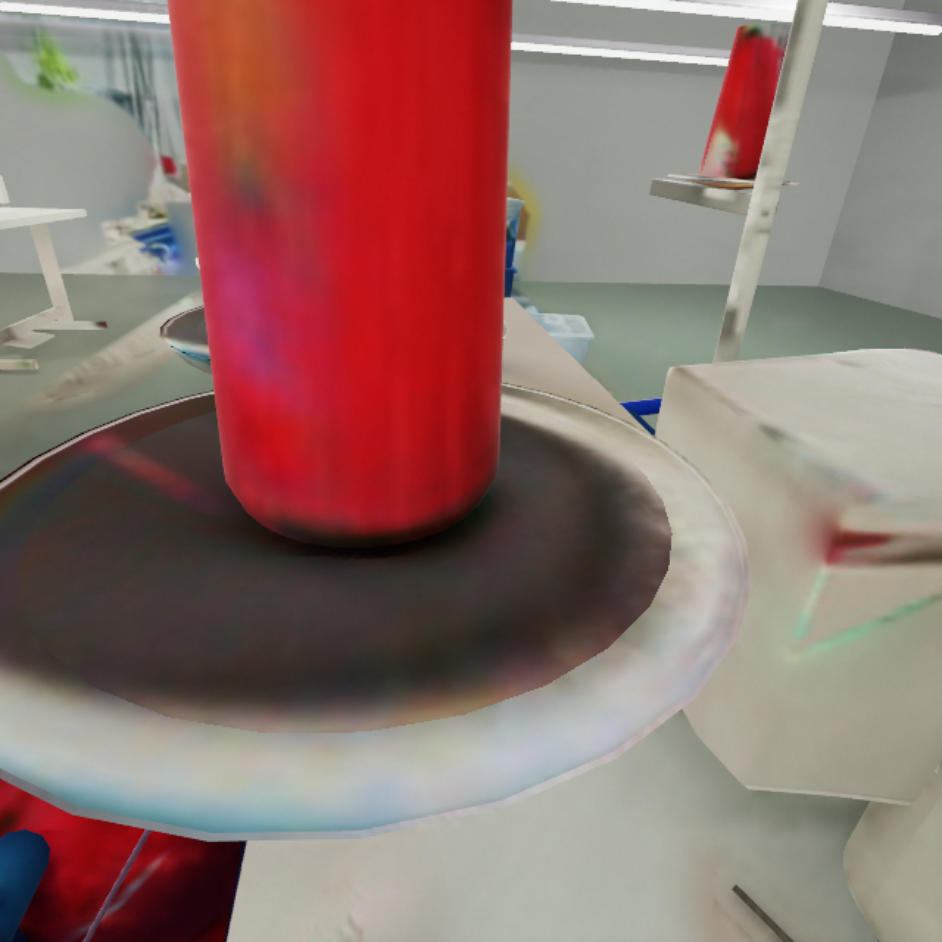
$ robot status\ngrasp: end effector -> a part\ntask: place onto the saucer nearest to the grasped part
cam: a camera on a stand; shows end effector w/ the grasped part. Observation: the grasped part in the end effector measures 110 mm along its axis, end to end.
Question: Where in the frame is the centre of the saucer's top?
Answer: [372, 484]

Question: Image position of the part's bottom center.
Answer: [367, 470]

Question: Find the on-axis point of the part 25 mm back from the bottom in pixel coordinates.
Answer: [361, 336]

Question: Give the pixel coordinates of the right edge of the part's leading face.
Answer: [489, 465]

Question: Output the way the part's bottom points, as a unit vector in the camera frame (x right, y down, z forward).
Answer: [-0.06, 0.85, 0.52]

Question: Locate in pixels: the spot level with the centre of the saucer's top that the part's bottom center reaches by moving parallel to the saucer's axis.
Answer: [368, 491]

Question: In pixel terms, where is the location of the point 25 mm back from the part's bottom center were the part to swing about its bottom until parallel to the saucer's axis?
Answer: [360, 333]

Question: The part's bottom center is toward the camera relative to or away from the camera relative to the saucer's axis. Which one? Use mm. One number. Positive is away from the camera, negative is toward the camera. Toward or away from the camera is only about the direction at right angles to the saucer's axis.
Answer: -2.7

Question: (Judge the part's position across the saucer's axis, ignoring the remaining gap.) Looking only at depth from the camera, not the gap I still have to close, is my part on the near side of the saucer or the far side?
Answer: It's on the near side.

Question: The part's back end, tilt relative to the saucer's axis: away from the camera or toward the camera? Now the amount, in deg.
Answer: toward, 4°

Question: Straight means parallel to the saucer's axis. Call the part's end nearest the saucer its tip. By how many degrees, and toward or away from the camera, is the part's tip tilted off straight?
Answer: 4 degrees, away from the camera.

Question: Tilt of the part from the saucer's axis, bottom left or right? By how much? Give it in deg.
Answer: 0°

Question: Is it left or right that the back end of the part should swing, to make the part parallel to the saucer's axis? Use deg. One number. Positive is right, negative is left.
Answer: 0
